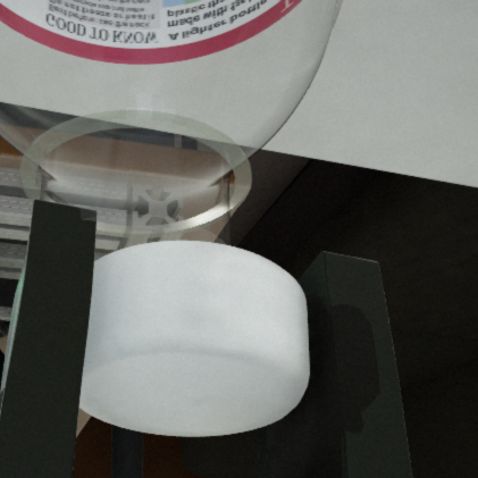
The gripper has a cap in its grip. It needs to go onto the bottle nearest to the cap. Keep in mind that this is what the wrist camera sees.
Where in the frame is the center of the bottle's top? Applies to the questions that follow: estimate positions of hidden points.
[133, 261]
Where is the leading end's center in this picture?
[184, 307]
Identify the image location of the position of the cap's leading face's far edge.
[180, 359]
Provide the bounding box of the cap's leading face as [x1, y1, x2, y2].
[66, 237, 306, 359]
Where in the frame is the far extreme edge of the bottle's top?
[136, 298]
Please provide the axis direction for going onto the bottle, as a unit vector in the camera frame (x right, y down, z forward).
[0.02, -0.91, 0.41]
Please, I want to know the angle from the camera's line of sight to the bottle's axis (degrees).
65 degrees
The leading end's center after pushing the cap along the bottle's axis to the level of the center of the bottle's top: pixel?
[184, 281]
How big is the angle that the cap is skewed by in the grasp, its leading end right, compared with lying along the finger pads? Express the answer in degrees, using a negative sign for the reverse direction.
0
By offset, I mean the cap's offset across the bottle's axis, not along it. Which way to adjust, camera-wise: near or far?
Near.
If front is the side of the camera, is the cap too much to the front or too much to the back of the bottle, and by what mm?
Too much to the back, 5.5 mm.
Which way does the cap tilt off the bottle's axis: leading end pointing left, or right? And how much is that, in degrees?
right, 2 degrees
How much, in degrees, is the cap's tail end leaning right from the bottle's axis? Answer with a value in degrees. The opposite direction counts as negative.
-2
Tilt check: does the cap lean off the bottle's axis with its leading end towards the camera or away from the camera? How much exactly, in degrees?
away, 8 degrees
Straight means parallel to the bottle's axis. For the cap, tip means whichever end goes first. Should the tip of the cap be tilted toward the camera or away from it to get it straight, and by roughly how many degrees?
Toward the camera, 8°
